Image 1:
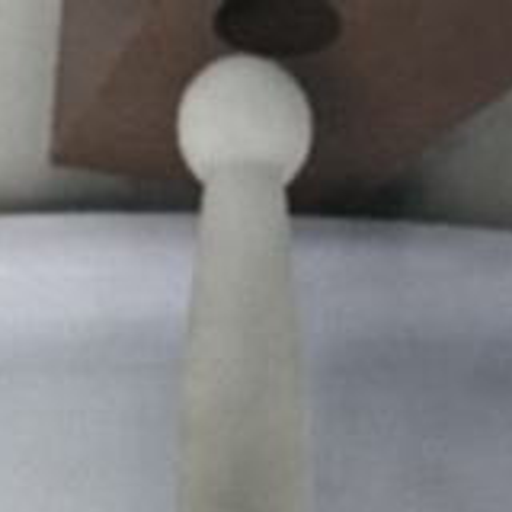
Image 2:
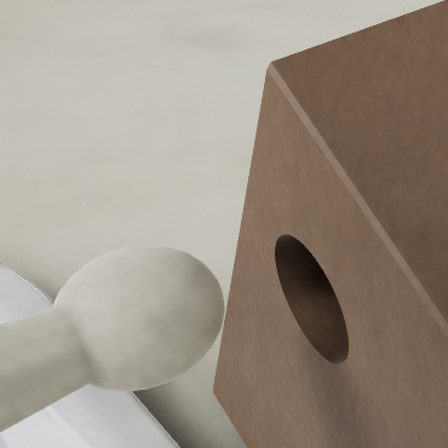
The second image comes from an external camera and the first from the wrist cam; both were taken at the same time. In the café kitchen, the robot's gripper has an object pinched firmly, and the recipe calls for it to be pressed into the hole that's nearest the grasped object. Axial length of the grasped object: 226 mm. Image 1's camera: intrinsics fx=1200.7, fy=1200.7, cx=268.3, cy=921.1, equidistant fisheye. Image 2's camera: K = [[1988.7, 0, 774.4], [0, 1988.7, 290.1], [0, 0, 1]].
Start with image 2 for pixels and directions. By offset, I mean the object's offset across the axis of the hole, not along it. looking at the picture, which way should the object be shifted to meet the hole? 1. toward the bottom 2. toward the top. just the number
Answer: 1
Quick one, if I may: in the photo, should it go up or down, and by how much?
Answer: Down, 5.6 mm
